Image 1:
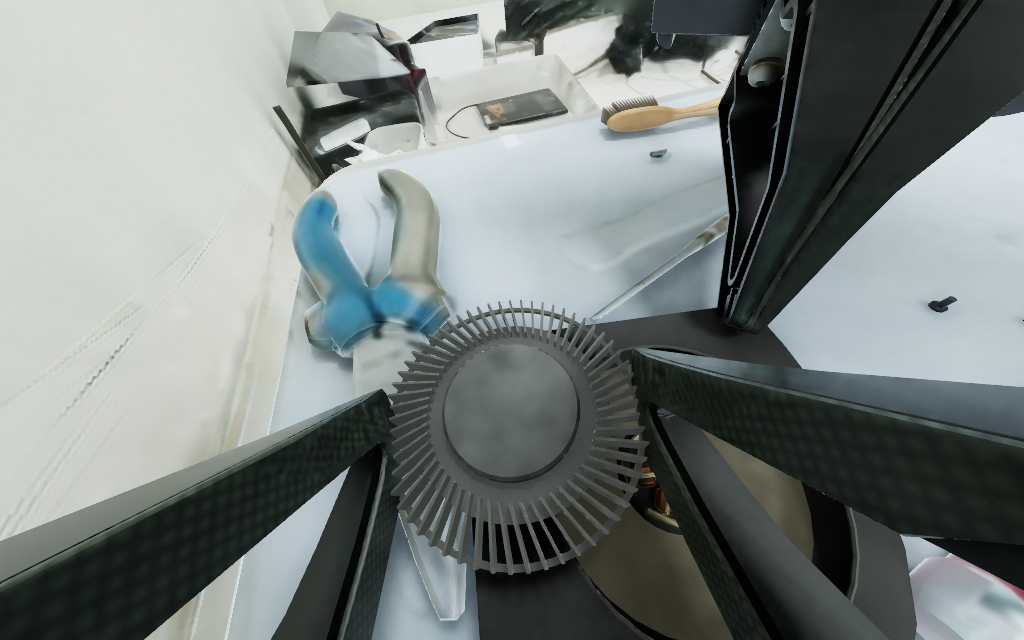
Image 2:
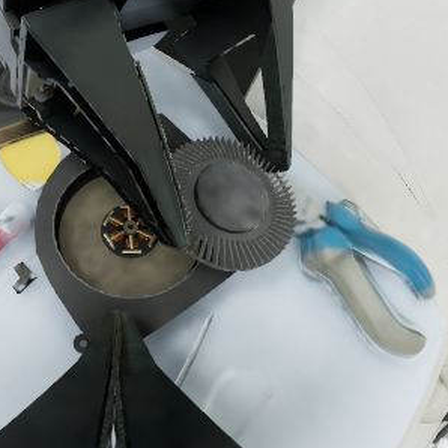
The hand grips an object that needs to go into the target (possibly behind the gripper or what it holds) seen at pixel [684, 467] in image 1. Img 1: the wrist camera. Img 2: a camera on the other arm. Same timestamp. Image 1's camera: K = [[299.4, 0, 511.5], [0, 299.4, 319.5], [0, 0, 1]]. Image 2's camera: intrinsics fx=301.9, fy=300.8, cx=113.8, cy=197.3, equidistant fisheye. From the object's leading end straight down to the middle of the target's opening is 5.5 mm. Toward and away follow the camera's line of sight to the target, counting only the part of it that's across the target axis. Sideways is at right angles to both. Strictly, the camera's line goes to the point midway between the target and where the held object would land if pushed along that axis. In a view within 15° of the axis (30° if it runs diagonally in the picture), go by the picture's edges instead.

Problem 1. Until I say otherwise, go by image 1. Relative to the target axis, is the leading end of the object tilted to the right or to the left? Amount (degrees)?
right, 1 deg
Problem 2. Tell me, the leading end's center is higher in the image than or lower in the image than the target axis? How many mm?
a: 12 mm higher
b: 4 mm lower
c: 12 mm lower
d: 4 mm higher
a
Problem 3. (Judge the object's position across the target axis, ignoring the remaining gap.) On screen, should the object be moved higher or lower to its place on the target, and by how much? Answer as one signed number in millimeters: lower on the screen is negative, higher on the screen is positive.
-12 mm
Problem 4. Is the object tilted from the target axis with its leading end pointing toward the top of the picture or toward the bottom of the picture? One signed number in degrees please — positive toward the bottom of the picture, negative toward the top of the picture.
1
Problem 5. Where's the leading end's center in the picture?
[512, 410]
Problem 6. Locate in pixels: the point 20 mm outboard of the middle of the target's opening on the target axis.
[731, 451]
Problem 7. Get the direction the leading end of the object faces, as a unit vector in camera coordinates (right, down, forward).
[0.10, 0.56, 0.82]
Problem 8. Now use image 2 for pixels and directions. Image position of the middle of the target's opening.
[131, 220]
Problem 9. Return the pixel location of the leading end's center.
[229, 200]
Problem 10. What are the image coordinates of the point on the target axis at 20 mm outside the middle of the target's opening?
[133, 194]
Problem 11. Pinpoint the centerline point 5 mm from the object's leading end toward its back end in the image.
[233, 193]
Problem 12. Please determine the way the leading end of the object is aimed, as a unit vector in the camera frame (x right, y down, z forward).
[-0.01, 0.49, 0.87]
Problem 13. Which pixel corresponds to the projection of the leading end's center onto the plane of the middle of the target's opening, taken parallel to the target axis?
[225, 206]
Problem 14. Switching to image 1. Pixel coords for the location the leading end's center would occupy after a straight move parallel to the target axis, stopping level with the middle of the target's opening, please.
[513, 416]
